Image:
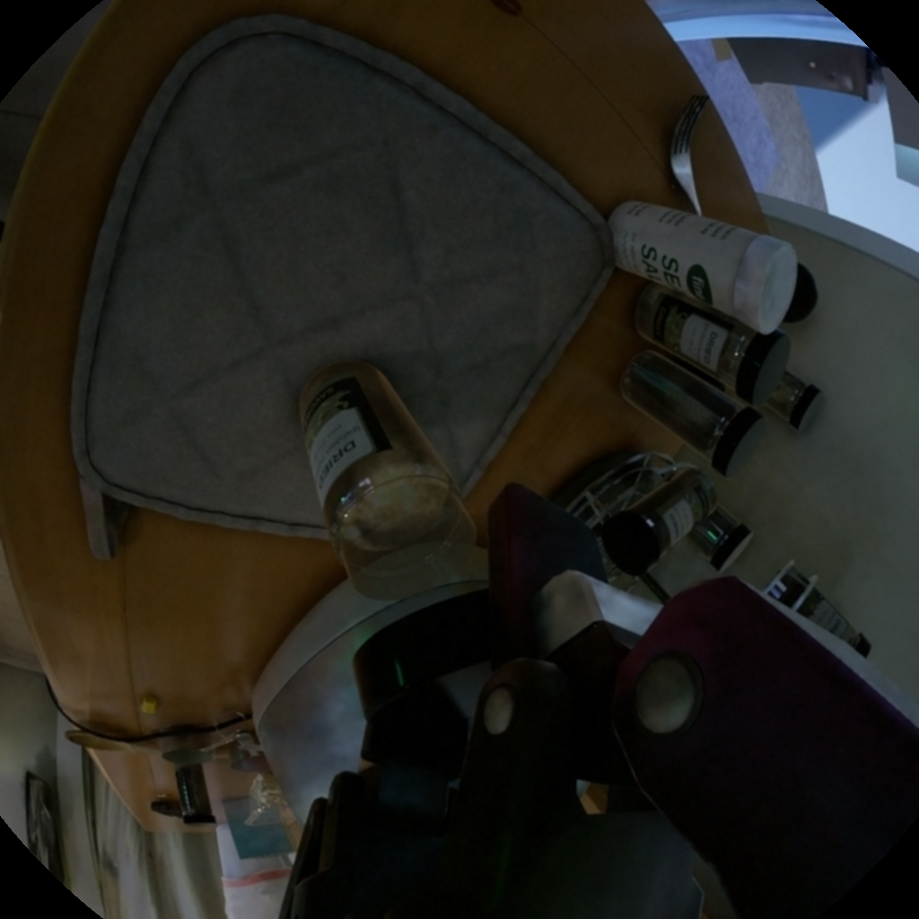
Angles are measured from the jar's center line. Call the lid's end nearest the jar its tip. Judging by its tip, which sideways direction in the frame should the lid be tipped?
Left
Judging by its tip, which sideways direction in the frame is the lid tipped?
Right
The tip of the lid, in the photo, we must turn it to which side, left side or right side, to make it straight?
left
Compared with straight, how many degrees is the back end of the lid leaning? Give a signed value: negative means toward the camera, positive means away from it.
+2.2°
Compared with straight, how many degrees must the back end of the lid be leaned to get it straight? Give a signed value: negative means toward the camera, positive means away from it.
-2.2°
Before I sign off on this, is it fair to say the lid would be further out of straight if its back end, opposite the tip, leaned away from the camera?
Yes
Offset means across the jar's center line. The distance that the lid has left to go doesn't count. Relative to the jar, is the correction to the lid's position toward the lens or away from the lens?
Away from the lens
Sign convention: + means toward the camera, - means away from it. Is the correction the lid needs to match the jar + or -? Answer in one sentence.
The correction is -.
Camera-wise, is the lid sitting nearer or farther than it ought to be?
nearer
